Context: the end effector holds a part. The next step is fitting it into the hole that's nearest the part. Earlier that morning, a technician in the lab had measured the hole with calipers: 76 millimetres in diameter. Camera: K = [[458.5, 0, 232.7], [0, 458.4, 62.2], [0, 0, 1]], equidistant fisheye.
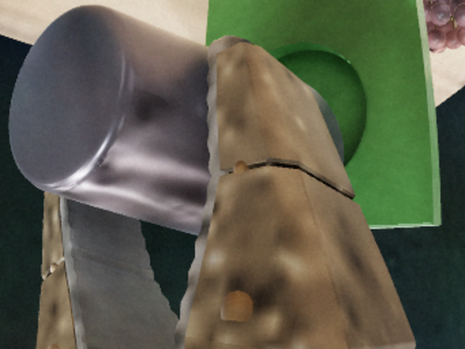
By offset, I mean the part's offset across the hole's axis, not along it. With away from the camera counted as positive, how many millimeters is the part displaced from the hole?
-10 mm

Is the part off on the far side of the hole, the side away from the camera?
No

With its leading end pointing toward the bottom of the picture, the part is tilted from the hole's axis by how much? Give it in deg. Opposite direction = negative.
0

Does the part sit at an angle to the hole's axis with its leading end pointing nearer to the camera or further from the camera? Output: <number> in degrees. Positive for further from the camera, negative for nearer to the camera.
+1

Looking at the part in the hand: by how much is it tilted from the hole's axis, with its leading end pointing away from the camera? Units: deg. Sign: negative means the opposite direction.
+1
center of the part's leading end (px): (259, 160)
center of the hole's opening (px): (291, 115)
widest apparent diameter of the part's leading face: 176 px
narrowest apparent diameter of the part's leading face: 153 px
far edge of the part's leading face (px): (196, 129)
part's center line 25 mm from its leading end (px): (226, 150)
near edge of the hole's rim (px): (360, 142)
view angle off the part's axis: 30°
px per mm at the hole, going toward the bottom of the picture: 2.1
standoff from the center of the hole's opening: 28 mm
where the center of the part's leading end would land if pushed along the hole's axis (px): (288, 169)
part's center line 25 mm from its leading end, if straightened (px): (226, 149)
